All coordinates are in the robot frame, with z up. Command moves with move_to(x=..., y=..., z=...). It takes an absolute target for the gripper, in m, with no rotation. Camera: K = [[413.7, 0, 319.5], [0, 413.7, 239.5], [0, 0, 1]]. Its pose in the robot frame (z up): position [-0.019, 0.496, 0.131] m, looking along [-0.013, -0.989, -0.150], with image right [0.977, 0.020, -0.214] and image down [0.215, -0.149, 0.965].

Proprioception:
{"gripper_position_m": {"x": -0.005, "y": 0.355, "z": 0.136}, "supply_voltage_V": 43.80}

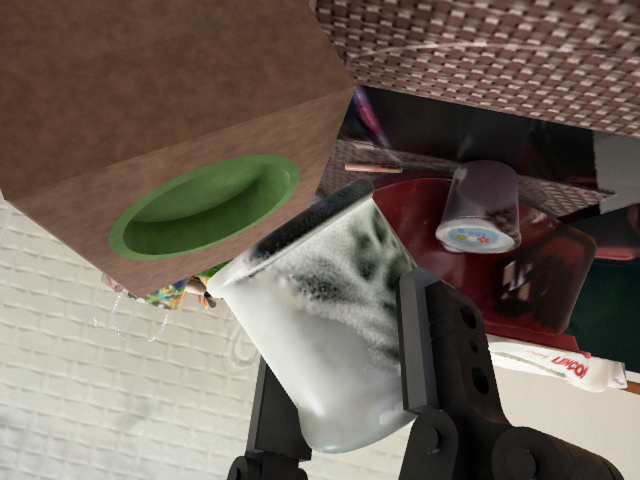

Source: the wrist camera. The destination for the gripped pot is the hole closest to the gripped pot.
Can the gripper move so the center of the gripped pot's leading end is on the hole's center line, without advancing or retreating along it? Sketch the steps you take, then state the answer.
Now at {"x": -0.005, "y": 0.355, "z": 0.136}
Move by {"x": -0.016, "y": -0.019, "z": 0.015}
x: -0.005 - 0.016 = -0.021
y: 0.355 - 0.019 = 0.336
z: 0.136 + 0.015 = 0.151
Answer: move_to(x=-0.021, y=0.336, z=0.151)
